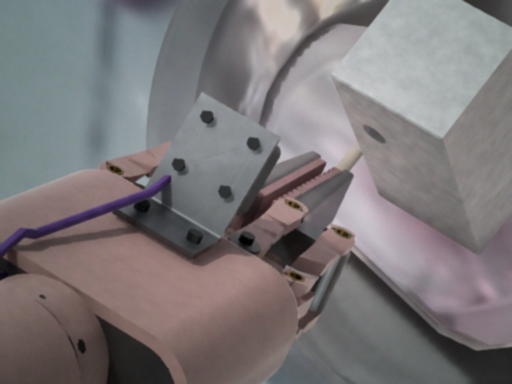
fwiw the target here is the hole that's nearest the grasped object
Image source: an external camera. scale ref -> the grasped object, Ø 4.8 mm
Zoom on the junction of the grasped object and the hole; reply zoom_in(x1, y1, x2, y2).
zoom_in(300, 90, 400, 190)
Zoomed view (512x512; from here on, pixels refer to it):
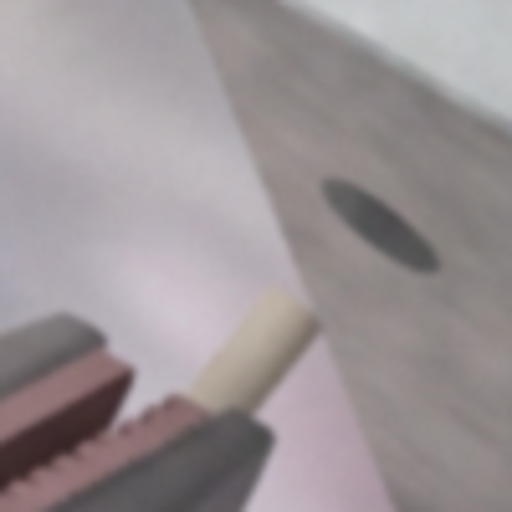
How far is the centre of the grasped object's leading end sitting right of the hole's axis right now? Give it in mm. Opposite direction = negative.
-1
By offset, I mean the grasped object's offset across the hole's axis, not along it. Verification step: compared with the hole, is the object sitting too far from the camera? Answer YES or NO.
YES
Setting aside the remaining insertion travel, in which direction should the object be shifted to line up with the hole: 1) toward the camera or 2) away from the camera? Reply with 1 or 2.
1
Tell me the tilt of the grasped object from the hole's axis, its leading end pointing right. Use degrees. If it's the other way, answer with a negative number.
+0.5
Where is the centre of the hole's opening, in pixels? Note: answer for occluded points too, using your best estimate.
(379, 225)
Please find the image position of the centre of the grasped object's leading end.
(294, 309)
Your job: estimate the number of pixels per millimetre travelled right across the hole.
14.6
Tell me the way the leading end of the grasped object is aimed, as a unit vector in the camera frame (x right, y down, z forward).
[0.61, -0.76, 0.22]
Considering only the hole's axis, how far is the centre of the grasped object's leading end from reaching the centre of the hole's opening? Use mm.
6 mm
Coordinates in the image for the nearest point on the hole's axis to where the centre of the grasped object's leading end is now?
(328, 291)
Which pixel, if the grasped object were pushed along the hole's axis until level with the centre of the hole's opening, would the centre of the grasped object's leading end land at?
(345, 244)
